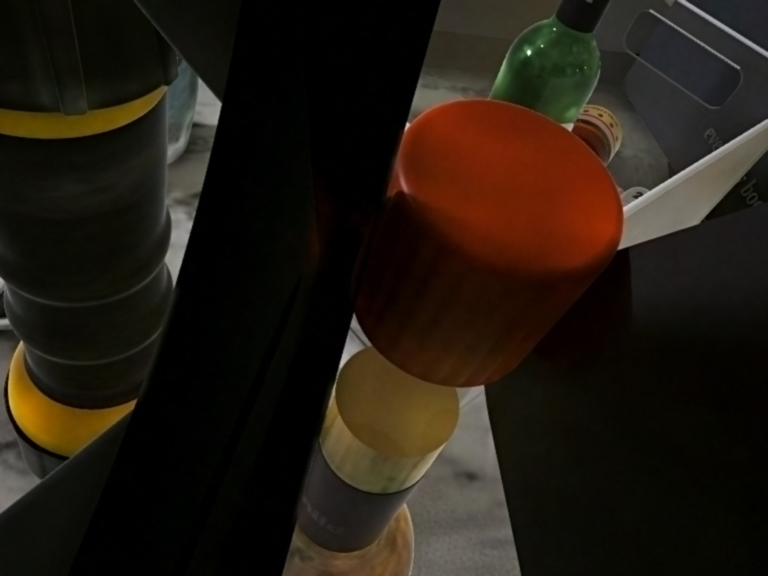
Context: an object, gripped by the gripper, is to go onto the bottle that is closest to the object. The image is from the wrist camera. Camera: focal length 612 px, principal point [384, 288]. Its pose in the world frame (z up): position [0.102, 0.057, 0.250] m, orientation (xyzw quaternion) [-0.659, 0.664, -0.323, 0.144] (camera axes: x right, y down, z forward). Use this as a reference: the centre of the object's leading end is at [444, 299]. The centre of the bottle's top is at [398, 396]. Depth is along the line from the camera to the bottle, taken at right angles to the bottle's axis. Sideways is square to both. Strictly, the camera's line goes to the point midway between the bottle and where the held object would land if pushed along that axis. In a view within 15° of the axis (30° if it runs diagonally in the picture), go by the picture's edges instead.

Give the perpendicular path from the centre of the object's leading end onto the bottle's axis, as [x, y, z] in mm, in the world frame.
[1.8, -1.6, 0.0]
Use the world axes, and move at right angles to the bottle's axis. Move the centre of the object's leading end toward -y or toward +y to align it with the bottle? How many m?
-y, 0.0016 m
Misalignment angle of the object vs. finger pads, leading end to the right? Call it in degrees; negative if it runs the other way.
-1
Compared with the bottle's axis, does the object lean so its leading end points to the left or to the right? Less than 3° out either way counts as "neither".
neither
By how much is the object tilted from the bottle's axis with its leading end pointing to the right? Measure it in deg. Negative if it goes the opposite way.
-2
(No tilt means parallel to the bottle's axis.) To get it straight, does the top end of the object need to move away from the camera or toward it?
Away
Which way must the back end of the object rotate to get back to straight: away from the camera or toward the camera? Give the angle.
Away from the camera, 5°
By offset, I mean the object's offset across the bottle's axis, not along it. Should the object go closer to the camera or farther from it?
Farther
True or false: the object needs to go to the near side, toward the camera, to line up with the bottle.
False
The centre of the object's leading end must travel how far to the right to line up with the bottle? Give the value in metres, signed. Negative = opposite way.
0.0005
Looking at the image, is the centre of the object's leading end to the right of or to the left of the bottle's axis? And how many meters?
Left, 0.0005 m
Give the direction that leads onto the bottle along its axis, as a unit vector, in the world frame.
[0.00, 0.00, -1.00]
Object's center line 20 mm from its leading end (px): [509, 190]
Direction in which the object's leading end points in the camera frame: [-0.23, 0.54, 0.81]
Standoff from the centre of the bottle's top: 0.0277 m
